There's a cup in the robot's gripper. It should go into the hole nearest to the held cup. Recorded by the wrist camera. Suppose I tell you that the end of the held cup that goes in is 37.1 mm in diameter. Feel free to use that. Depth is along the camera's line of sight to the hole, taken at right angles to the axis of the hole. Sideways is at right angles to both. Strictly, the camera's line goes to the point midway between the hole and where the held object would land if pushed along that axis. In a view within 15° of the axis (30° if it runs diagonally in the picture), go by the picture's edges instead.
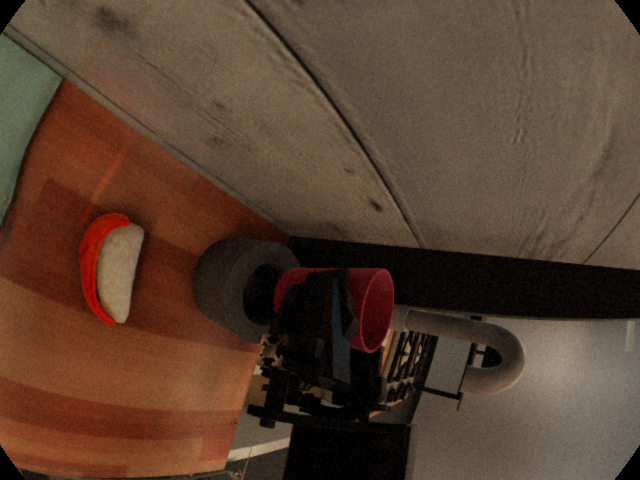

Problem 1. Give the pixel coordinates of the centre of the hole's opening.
(268, 294)
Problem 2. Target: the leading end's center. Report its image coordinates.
(292, 296)
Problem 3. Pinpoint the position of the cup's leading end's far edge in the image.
(309, 301)
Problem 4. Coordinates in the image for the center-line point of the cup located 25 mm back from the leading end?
(328, 302)
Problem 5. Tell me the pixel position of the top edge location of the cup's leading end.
(299, 268)
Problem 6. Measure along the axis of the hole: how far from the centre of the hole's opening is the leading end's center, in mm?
18.4 mm
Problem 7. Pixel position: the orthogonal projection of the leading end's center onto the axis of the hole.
(289, 301)
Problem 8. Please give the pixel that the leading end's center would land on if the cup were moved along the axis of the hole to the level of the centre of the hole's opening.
(271, 289)
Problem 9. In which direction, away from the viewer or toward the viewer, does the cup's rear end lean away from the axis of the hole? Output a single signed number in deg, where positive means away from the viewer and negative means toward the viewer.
1
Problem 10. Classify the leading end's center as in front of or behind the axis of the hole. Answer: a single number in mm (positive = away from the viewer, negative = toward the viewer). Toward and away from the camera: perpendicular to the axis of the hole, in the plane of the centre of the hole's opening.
1.2
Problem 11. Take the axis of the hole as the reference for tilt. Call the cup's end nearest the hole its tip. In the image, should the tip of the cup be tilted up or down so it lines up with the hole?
up
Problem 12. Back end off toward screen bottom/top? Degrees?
Toward screen top, 4°
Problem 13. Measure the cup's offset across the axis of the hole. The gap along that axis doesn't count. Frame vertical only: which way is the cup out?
Toward the top
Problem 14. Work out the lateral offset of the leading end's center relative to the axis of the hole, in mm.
3.9
